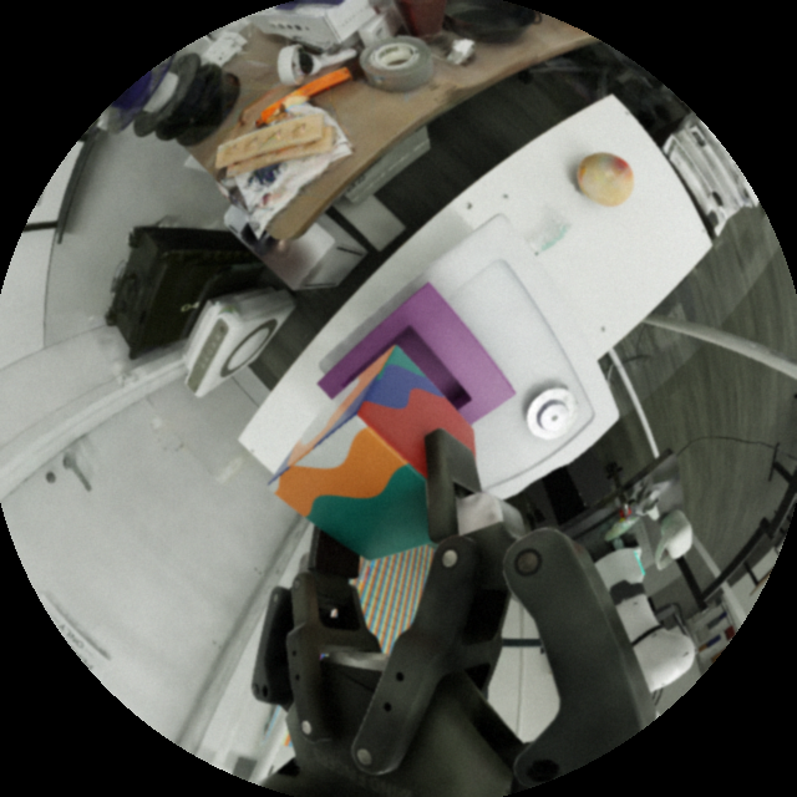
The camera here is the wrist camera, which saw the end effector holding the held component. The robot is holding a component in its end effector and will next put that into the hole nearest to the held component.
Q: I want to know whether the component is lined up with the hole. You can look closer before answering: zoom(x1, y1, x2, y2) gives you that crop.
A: zoom(210, 260, 540, 590)
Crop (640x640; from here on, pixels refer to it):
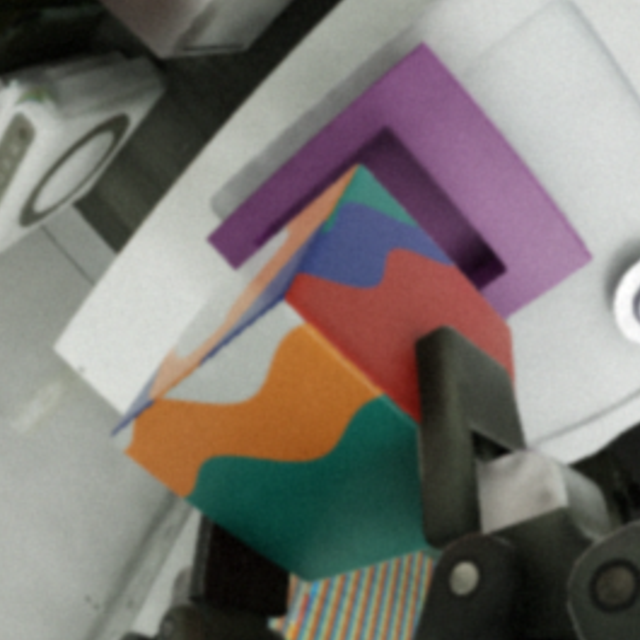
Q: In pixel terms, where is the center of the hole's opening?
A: [377, 255]
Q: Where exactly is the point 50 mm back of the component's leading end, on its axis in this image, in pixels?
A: [306, 458]
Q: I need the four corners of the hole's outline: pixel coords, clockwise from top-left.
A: [251, 241], [386, 124], [508, 270], [369, 364]
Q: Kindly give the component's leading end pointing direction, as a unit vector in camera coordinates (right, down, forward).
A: [0.17, -0.49, 0.86]
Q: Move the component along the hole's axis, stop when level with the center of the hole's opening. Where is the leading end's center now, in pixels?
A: [379, 243]
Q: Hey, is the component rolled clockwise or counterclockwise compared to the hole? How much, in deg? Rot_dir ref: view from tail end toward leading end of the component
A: counterclockwise, 1 degree
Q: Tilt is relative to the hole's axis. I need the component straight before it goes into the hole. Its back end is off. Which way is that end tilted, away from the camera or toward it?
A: Away from the camera.
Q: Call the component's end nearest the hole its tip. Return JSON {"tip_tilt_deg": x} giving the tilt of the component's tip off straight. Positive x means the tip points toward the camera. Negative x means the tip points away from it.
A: {"tip_tilt_deg": 5}
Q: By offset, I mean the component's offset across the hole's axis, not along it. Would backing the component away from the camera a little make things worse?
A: No
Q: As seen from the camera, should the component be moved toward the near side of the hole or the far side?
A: far
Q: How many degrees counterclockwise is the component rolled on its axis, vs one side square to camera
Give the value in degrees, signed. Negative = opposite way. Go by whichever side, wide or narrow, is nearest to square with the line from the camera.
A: -31
